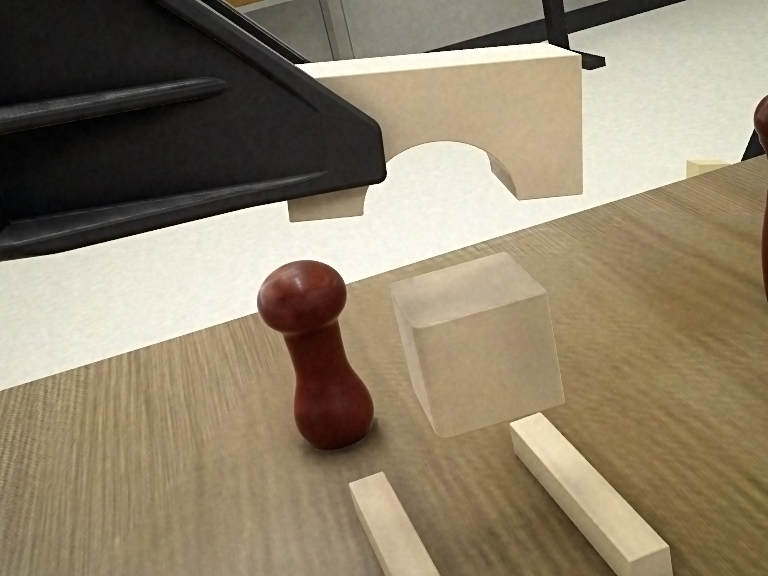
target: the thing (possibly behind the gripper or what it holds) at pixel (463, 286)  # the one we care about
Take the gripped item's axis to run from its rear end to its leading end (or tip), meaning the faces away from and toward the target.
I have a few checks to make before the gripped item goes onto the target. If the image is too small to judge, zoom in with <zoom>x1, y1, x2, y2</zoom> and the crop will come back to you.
<zoom>90, 20, 540, 470</zoom>
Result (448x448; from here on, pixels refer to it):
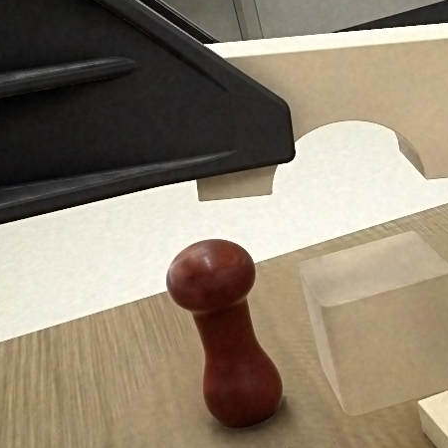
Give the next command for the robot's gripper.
Tilt the gripped item's rear end 8° to the left and 4° nearer to the camera, pivoting on its leading end. Twist it 6° anticlockwise, as seen from its rear end. Move the gripped item 3.2 mm to the right and 2.8 mm nearer to the camera. Then guide it straight on.
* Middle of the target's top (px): (371, 265)
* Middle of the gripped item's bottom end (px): (337, 172)
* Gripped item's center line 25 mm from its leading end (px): (330, 58)
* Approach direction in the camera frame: [0.22, 0.89, 0.39]
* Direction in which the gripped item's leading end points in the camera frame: [0.08, 0.94, 0.33]
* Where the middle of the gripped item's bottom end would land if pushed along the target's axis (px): (356, 263)
